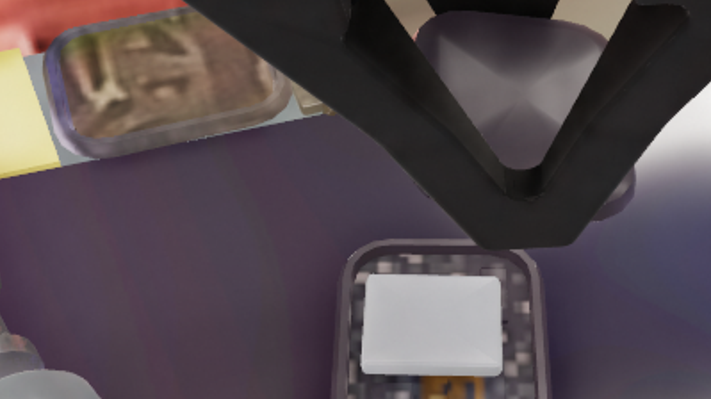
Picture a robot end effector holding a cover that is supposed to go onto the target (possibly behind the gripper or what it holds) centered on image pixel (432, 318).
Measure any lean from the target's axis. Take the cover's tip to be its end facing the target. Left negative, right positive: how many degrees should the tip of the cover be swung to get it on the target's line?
6°

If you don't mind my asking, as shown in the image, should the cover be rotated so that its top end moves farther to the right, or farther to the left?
Its top end should move 6° farther to the left.

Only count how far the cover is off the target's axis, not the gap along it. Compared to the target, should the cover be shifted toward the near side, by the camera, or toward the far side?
Toward the near side, 16.3 mm.

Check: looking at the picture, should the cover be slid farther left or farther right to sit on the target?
Farther left

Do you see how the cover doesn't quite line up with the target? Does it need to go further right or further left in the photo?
It needs to go further left.
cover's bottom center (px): (517, 117)
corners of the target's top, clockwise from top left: (365, 270), (501, 273), (503, 368), (359, 365)
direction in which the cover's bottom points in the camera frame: [-0.13, 0.59, 0.80]
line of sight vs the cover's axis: 46 deg
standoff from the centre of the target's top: 33.6 mm
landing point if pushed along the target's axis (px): (504, 249)
